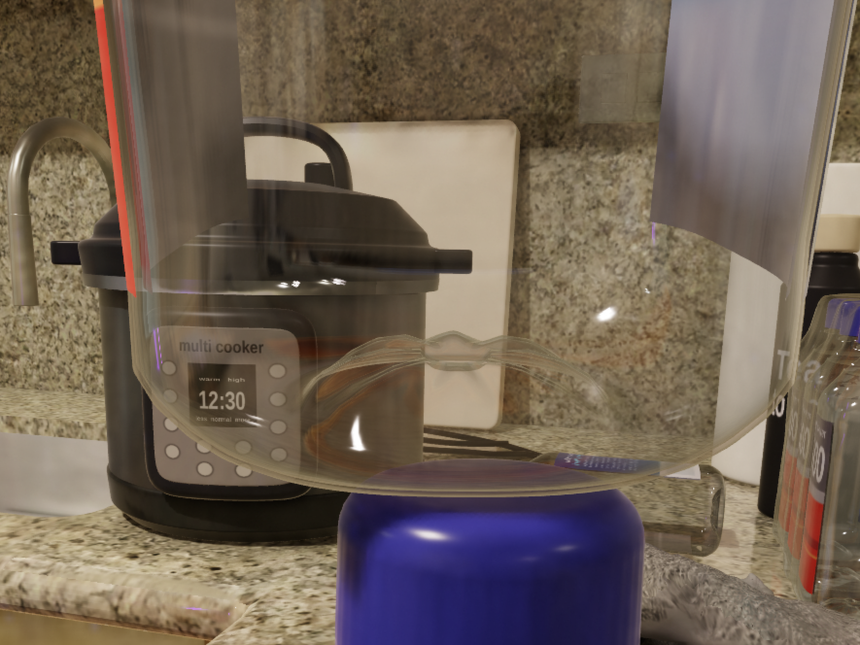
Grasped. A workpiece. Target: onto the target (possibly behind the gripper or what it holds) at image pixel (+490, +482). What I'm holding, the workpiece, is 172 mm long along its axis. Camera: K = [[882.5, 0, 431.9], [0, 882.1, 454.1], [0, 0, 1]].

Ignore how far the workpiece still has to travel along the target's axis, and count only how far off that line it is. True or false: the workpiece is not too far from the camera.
False
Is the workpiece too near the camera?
No
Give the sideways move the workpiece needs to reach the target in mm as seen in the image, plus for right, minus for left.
+4 mm
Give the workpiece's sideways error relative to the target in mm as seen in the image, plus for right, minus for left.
-4 mm
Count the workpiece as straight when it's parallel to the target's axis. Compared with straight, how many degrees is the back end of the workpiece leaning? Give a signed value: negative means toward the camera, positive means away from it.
-10°
